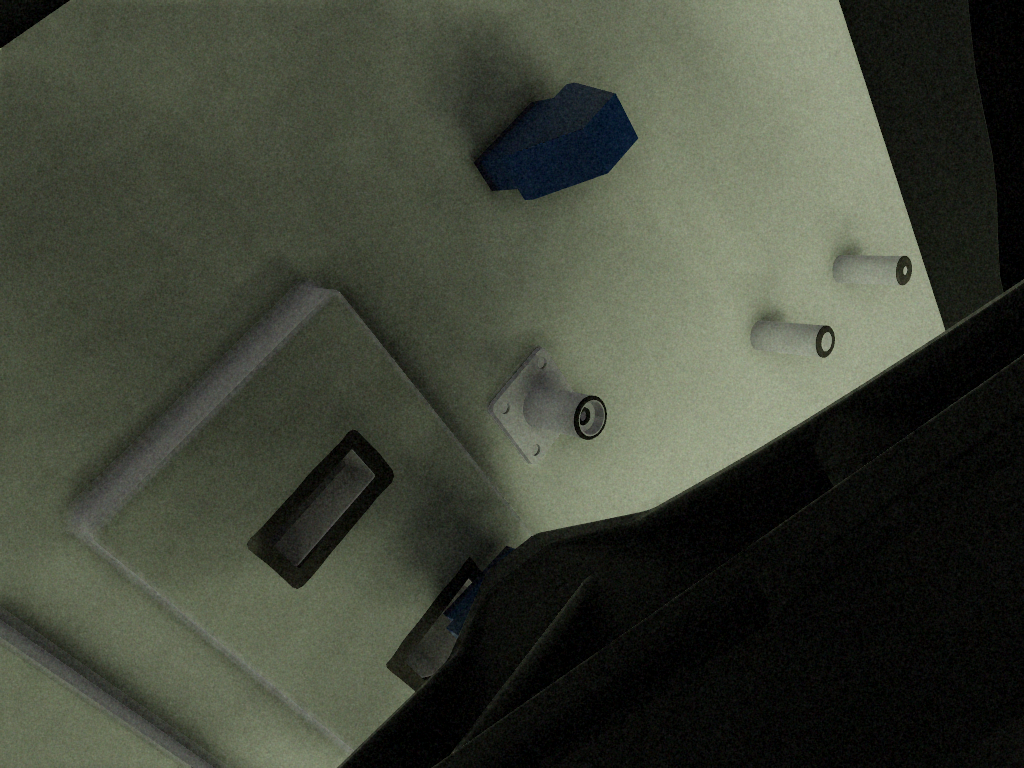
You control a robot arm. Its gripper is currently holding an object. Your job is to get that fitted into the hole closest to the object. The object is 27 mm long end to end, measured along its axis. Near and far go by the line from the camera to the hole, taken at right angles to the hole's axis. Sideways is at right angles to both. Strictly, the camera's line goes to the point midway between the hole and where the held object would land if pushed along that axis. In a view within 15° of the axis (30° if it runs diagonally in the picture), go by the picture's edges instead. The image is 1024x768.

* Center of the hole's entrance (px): [452, 633]
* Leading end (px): [489, 594]
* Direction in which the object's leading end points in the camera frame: [-0.39, 0.05, 0.92]
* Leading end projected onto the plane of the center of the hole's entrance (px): [474, 587]
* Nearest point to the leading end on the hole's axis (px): [467, 642]
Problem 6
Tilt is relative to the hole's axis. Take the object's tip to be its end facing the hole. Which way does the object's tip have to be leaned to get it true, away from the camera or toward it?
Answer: Toward
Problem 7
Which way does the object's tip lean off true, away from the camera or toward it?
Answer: Away
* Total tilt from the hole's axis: 19°
